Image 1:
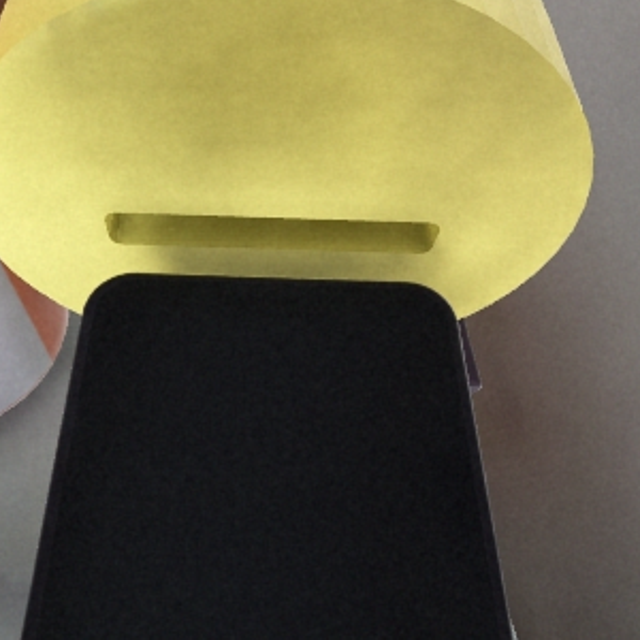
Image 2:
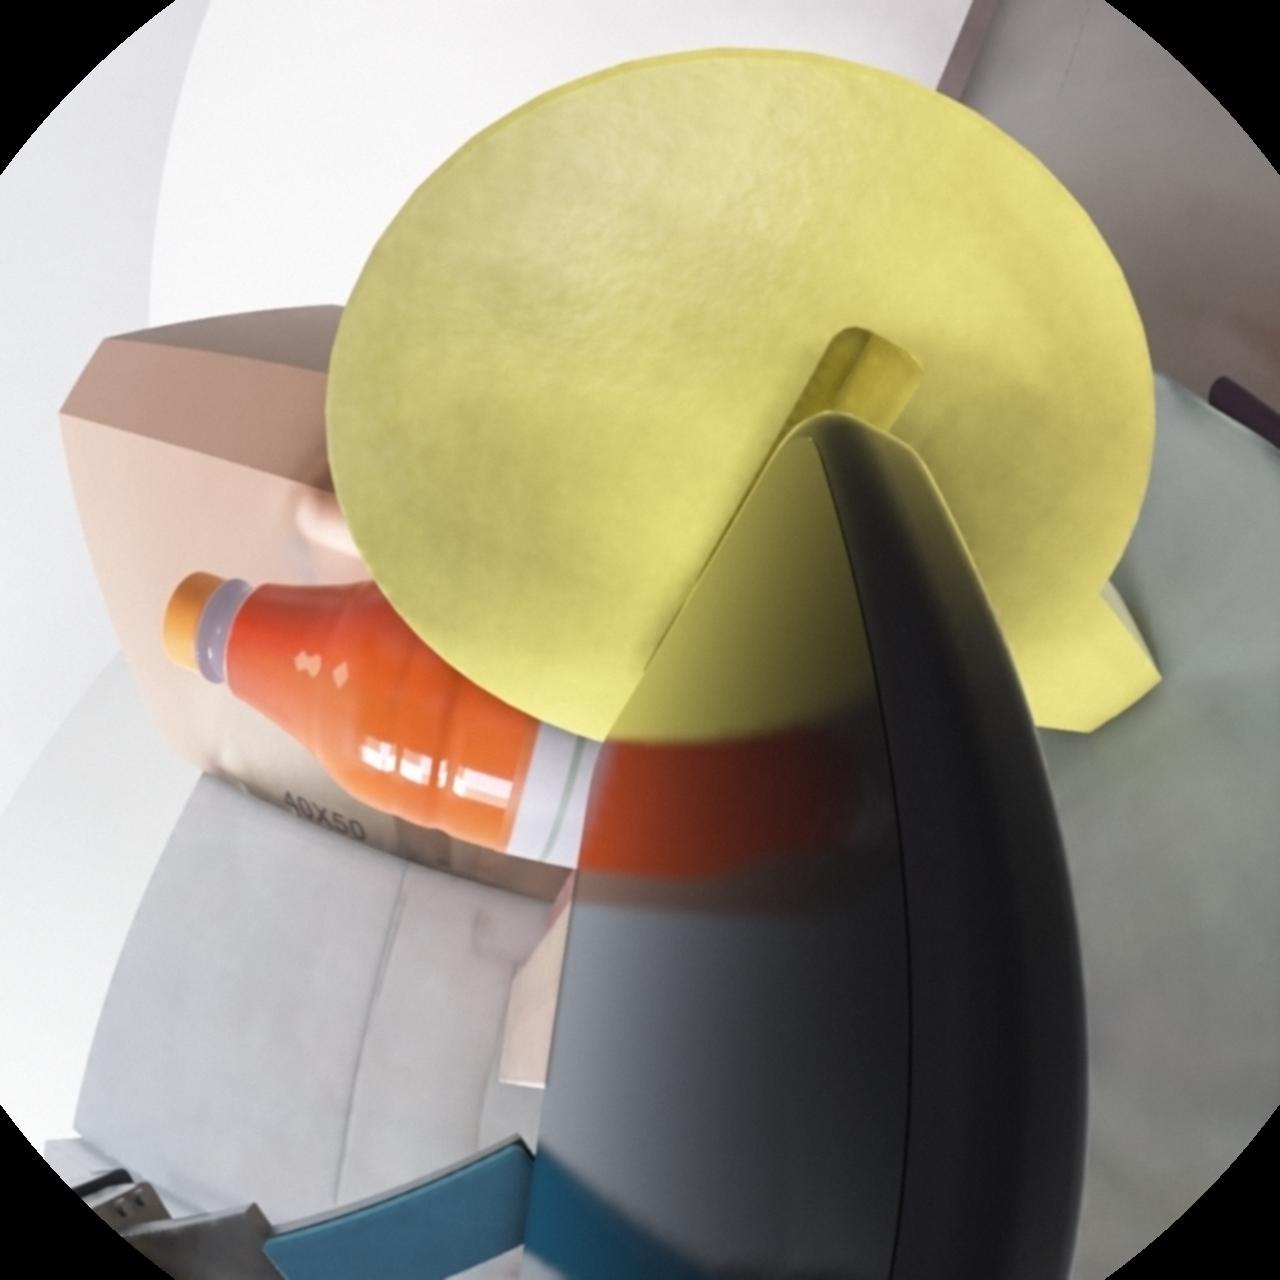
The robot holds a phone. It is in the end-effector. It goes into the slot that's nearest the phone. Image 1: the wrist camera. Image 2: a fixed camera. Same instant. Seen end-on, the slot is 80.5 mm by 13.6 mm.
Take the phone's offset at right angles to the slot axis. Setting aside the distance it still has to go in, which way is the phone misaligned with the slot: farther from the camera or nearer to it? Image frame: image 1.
Nearer
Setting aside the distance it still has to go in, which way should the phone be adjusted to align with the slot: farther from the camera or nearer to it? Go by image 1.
Farther
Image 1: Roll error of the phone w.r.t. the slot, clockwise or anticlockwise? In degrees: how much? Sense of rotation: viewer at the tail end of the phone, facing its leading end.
clockwise, 0.5 degrees
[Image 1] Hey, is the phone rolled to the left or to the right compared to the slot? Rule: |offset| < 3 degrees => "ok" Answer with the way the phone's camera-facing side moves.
ok
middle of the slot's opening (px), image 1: (272, 233)
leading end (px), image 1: (271, 284)
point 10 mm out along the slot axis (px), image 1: (272, 268)
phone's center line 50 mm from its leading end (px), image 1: (270, 534)
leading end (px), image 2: (701, 636)
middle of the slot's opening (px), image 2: (754, 556)
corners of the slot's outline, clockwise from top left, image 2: (843, 316), (932, 365), (698, 694), (638, 678)
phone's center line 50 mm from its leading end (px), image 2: (674, 1048)
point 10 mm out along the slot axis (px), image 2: (758, 601)
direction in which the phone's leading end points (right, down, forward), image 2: [0.10, -0.77, 0.63]
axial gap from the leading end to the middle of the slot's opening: 19 mm
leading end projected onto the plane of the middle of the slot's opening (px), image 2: (703, 542)
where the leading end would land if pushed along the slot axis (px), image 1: (272, 212)
